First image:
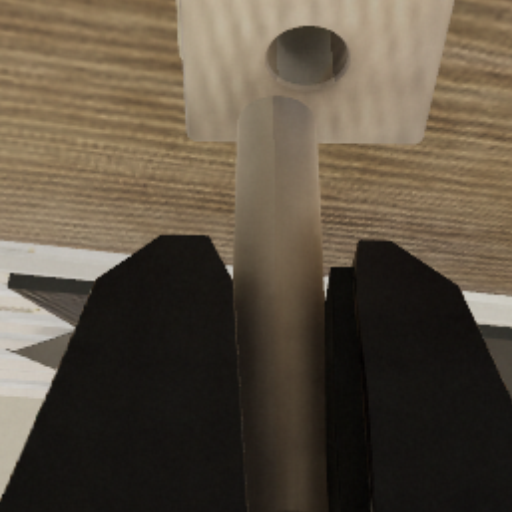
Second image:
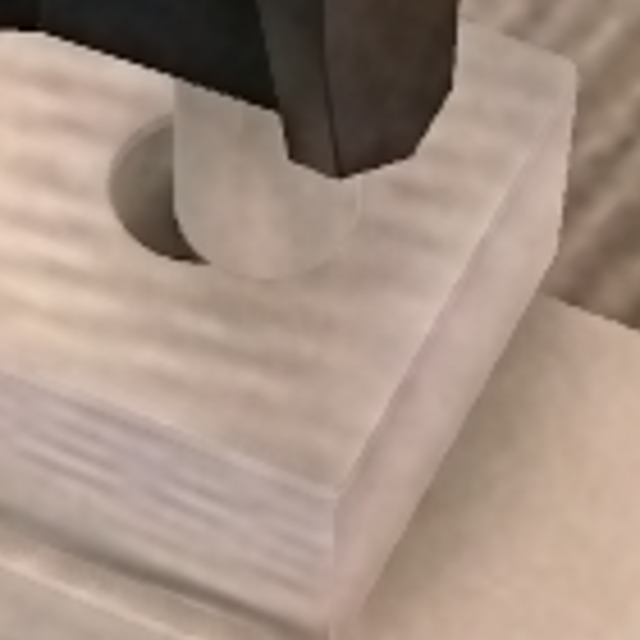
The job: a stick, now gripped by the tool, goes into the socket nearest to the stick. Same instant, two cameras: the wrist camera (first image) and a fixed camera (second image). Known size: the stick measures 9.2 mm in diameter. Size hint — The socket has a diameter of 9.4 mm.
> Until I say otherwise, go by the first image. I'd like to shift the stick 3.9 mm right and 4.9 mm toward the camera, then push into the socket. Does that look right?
Yes. It's already straight, so go ahead.
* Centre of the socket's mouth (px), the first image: (308, 60)
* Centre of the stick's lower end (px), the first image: (276, 122)
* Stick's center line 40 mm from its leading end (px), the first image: (280, 446)
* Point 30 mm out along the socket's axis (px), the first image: (318, 270)
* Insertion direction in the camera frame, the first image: [-0.06, -0.75, 0.65]
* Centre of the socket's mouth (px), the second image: (204, 182)
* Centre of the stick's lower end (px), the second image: (266, 206)
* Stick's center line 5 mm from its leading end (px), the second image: (268, 147)
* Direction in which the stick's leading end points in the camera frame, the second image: [0.07, 0.51, 0.86]
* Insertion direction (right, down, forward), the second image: [0.08, 0.52, 0.85]
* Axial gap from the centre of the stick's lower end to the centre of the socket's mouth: 5.1 mm
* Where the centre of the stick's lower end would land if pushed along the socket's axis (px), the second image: (265, 266)
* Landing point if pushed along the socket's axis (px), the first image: (276, 92)
